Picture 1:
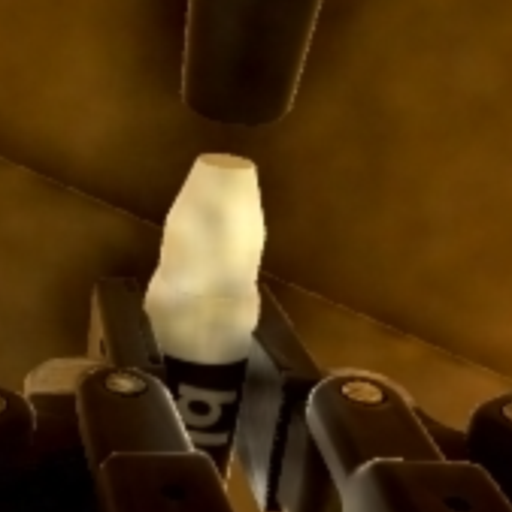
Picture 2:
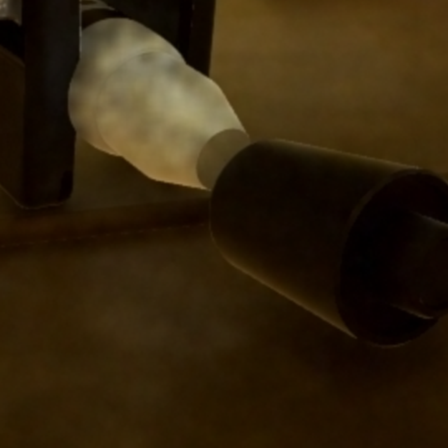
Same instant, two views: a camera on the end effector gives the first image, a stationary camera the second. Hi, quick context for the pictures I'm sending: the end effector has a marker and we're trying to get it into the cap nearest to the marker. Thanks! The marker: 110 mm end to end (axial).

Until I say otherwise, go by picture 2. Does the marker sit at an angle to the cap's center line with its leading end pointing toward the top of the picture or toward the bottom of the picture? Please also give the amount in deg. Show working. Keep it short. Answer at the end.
Leading end at (224, 159)
30 mm back along its center line: (103, 74)
If it were straight, that would be at (95, 114)
The difference has a component of 39.7 px toward the top of the picture
At about 7.26 px/mm, that's 39.7 / 7.26 = 5.5 mm
Its tail end leans asin(5.5 / 30) = 11° that way, so its leading end points toward the bottom of the picture
So: 11° down

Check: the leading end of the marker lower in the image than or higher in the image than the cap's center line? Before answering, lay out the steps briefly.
Leading end at (224, 159), cap at (262, 204)
Gap along the axis ≈ 7.9 mm
Pushed straight in, it lands at (266, 174)
Its miss has a component of 29.1 px toward the top of the picture
Scale that way ≈ 8.84 px/mm
Offset = 29.1 / 8.84 = 3.3 mm
So: higher
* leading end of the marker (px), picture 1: (226, 161)
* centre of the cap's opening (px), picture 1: (235, 101)
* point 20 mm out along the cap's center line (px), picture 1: (213, 221)
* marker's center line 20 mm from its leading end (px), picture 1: (204, 287)
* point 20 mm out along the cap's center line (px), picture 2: (164, 166)
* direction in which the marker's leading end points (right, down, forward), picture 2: [0.51, 0.33, -0.79]
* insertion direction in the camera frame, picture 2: [0.55, 0.15, -0.82]
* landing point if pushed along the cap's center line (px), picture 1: (235, 111)

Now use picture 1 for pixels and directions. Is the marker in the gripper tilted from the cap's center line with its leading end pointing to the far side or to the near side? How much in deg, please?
11° to the far side
